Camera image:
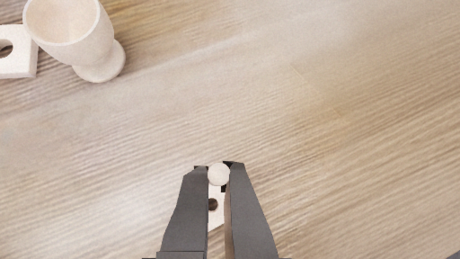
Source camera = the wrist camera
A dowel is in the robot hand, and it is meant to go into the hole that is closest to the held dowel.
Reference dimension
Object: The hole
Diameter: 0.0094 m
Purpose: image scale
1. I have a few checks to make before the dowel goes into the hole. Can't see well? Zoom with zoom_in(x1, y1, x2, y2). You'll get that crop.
zoom_in(160, 140, 260, 240)
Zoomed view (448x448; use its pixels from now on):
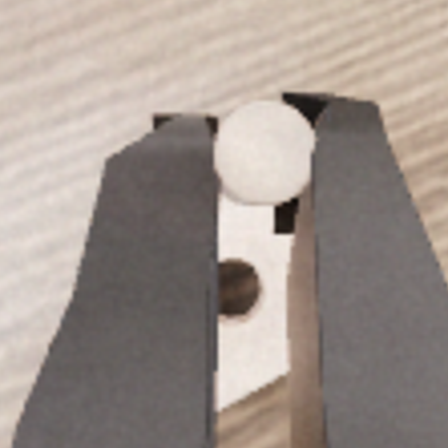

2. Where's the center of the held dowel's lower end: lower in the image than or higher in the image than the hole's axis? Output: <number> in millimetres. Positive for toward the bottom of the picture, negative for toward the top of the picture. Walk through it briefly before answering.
Leading end at [246, 169], hole at [232, 291]
Gap along the axis ≈ 35.4 mm
Pushed straight in, it lands at [242, 183]
Its miss has a component of 108.0 px toward the top of the picture
Scale that way ≈ 6.61 px/mm
Offset = 108.0 / 6.61 = 16.3 mm
=> -16.3

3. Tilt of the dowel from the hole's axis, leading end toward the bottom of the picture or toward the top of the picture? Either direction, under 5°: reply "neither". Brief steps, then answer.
Leading end at [246, 169]
30 mm back along its center line: [254, 157]
If it were straight, that would be at [252, 152]
The difference has a component of 4.9 px toward the bottom of the picture
At about 9.91 px/mm, that's 4.9 / 9.91 = 0.5 mm
Its back end leans asin(0.5 / 30) = 1° that way, so its leading end points toward the top of the picture
=> neither
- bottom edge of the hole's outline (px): [232, 325]
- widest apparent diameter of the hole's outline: 68 px
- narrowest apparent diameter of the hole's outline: 64 px
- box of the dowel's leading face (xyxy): [211, 134, 281, 205]
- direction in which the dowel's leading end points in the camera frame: [-0.08, 0.23, 0.97]
